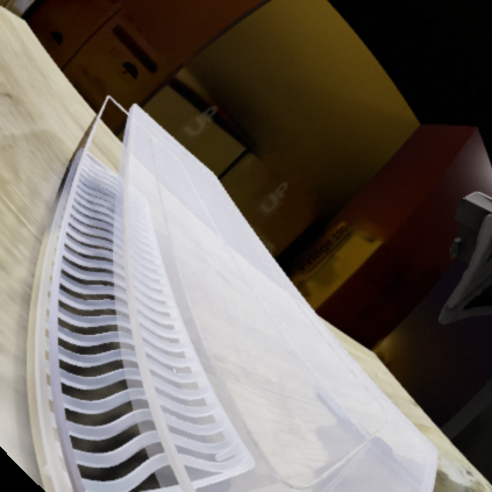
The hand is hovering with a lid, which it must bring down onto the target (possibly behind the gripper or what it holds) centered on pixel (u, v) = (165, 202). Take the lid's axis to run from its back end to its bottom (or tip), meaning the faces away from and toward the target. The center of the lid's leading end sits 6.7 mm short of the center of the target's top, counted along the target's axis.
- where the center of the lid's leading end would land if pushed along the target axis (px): [200, 241]
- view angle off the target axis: 73°

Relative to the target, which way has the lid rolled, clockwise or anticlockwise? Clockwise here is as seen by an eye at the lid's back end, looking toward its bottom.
clockwise

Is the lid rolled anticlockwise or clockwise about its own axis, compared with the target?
clockwise
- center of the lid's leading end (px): [208, 232]

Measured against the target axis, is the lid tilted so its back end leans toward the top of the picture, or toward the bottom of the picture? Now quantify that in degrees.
up, 1°

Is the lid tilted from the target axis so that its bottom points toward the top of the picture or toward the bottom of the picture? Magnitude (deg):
down, 1°

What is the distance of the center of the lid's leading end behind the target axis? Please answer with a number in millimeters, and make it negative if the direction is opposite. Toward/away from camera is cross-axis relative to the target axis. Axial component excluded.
-7.1
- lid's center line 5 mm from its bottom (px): [215, 226]

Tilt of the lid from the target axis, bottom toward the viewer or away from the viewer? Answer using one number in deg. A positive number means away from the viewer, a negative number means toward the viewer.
1

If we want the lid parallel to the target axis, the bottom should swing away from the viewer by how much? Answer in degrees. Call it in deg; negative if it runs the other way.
-1
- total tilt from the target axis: 2°
